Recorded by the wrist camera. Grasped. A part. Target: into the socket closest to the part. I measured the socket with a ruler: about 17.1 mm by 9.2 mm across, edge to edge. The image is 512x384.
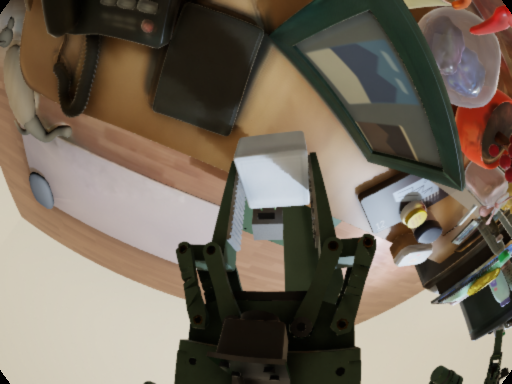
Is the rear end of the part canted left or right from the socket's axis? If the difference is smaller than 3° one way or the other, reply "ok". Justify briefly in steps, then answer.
Leading end at (268,208)
50 mm back along its center line: (258,166)
If it were straight, that would be at (265,163)
The difference has a component of 7.1 px left
At about 1.25 px/mm, that's 7.1 / 1.25 = 5.7 mm
Its rear end leans asin(5.7 / 50) = 7° that way, so its leading end points right
=> Left

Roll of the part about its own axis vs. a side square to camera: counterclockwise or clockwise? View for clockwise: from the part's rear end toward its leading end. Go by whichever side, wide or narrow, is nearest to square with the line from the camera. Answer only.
Clockwise

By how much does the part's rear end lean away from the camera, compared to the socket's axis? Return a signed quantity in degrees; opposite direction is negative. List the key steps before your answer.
If it were straight, the part would be seen about 46° from end-on
It's seen about 43° from end-on
Its rear end leans 46 - 43 = 3° toward the camera, so its leading end points away from the camera
=> -3

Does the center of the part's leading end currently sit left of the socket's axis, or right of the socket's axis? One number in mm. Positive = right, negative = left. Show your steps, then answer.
Leading end at (268,208), socket at (266,215)
Gap along the axis ≈ 12.5 mm
Pushed straight in, it lands at (269,217)
Its miss has a component of 3.0 px right
Scale that way ≈ 1.01 px/mm
Offset = 3.0 / 1.01 = 3.0 mm
=> 3.0
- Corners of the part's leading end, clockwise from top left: (261,206), (276,205), (275,210), (261,210)
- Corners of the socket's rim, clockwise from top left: (257,212), (274,212), (274,219), (257,219)
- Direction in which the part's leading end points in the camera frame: [0.20, 0.71, 0.67]
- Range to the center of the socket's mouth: 21.5 cm
